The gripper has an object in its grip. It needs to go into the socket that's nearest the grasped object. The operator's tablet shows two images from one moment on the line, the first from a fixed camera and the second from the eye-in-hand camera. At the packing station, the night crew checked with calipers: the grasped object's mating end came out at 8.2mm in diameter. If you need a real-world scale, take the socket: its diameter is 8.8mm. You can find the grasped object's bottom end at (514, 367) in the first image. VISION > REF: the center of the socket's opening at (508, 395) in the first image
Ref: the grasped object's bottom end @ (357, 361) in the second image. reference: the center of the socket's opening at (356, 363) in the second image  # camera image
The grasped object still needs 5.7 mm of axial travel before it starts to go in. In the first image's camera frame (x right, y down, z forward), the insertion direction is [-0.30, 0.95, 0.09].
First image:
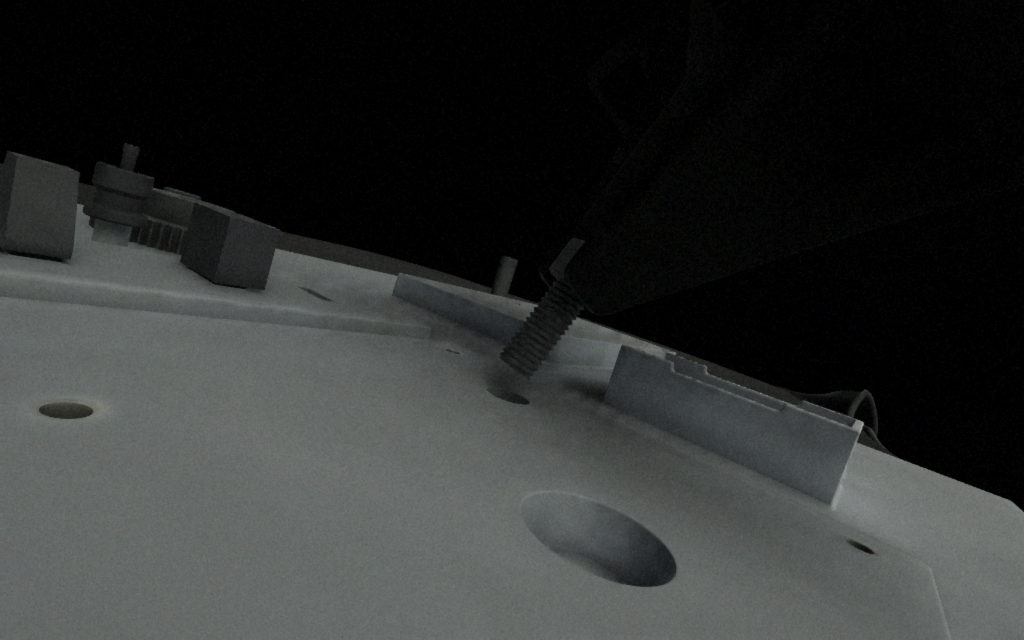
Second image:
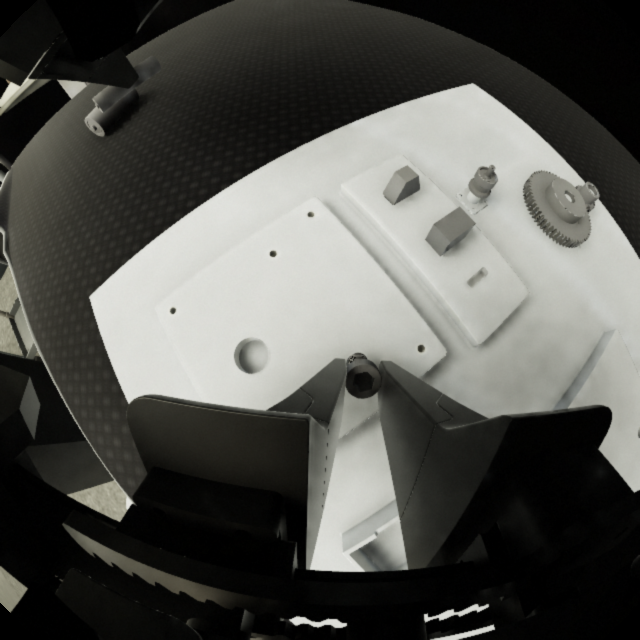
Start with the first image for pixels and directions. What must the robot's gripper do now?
Tilt the object's upper end 19.5 degrees left and 6.8 degrees closer to the camera, pivoting on its lower end. Shift the object 0.5 mm right. Then guide it straight in.
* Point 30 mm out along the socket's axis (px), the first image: (553, 252)
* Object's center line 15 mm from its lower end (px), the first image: (559, 308)
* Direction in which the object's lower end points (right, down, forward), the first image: [-0.60, 0.80, -0.01]
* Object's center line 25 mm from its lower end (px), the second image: (362, 379)
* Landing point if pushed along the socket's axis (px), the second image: (356, 362)
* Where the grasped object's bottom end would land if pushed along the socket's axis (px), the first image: (505, 394)

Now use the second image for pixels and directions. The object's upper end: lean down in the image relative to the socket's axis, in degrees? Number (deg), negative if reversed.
20.6

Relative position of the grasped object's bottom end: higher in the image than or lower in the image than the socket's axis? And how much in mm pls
Higher, 0.5 mm
